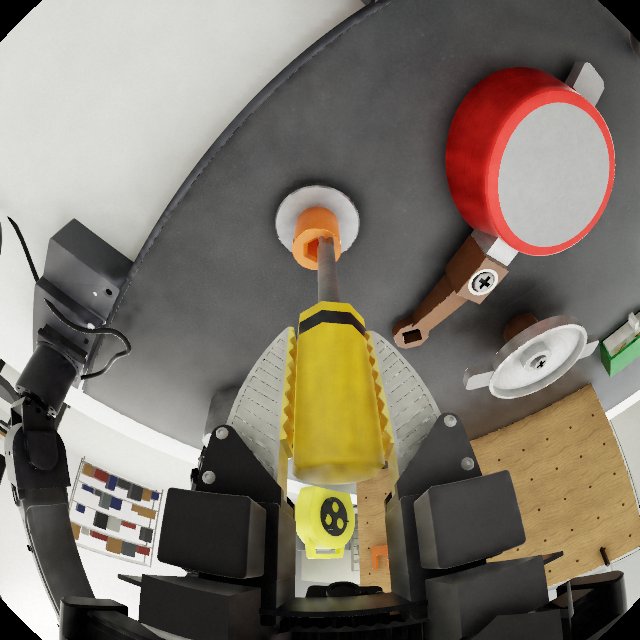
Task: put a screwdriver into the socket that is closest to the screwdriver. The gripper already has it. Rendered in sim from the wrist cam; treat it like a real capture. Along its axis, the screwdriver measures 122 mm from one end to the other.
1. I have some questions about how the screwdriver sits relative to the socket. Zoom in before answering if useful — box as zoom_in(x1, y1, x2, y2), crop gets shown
zoom_in(280, 180, 380, 280)
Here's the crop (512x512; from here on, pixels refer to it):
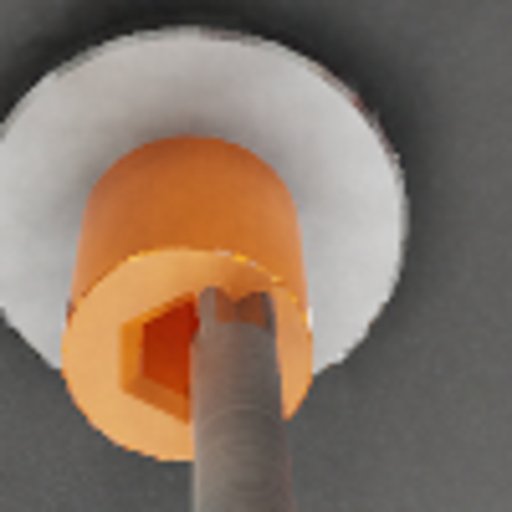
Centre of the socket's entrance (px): [187, 359]
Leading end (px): [232, 312]
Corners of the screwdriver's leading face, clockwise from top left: [202, 278], [272, 286], [261, 345], [193, 338]
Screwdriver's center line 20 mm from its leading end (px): [238, 411]
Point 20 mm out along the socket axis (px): [185, 462]
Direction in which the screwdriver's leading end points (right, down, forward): [-0.01, -0.70, 0.71]
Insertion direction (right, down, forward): [0.00, -0.70, 0.71]
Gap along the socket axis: 0.03 cm
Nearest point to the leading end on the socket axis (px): [187, 360]
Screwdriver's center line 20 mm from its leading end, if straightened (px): [235, 411]
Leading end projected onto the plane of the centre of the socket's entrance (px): [232, 311]

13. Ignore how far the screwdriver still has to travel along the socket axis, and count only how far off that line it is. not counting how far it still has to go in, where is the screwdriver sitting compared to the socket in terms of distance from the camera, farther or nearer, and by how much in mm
nearer, 6.1 mm
